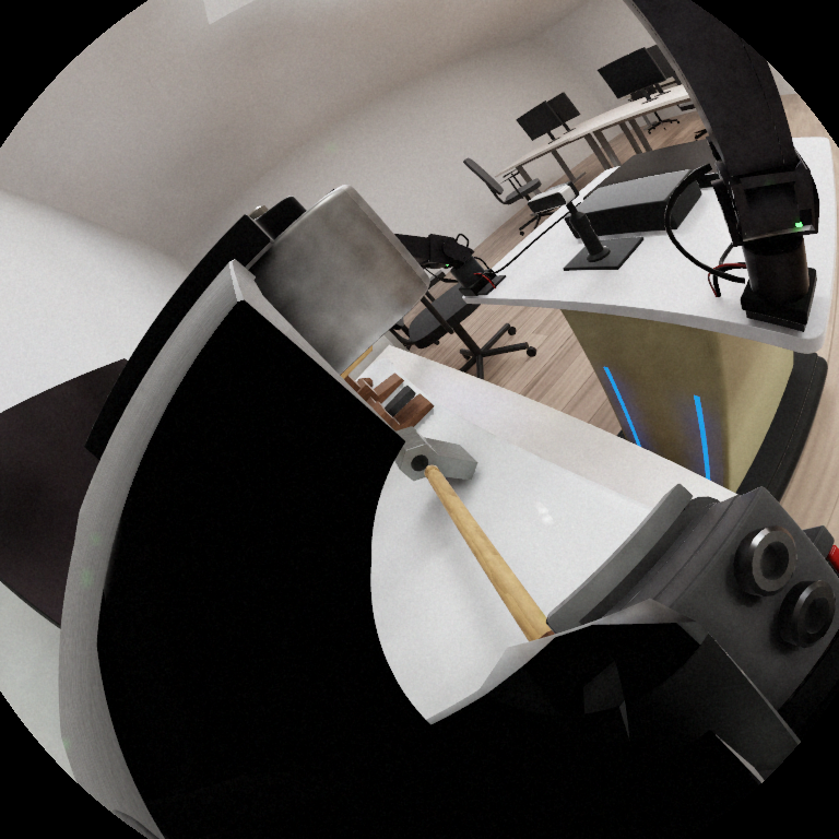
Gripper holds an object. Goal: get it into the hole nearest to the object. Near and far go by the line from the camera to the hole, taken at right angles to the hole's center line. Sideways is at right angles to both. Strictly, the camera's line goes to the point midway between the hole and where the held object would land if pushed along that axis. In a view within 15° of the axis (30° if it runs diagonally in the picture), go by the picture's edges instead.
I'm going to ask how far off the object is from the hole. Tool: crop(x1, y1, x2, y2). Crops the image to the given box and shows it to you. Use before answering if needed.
crop(360, 420, 470, 530)
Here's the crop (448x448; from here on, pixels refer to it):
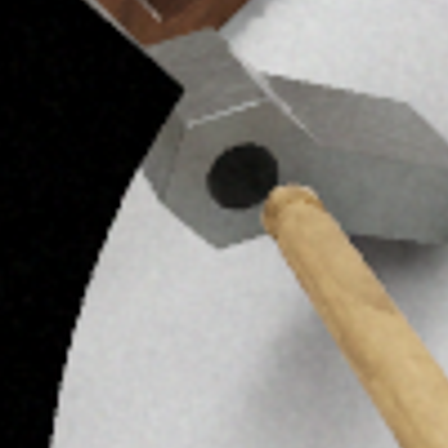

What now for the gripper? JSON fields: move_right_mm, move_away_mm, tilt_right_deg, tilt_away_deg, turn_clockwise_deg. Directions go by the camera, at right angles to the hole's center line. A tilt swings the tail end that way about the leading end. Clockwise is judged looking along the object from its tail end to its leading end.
{"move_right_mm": -3.2, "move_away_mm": -5.0, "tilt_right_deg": 1, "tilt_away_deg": 5, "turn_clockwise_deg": 0}

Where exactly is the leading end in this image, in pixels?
(283, 200)

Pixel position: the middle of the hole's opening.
(243, 177)

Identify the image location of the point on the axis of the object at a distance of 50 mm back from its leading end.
(381, 348)

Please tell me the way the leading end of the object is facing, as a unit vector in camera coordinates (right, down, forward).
[-0.24, -0.28, 0.93]

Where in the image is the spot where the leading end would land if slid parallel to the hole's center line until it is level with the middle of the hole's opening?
(273, 187)

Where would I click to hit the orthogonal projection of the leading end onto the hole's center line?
(252, 190)
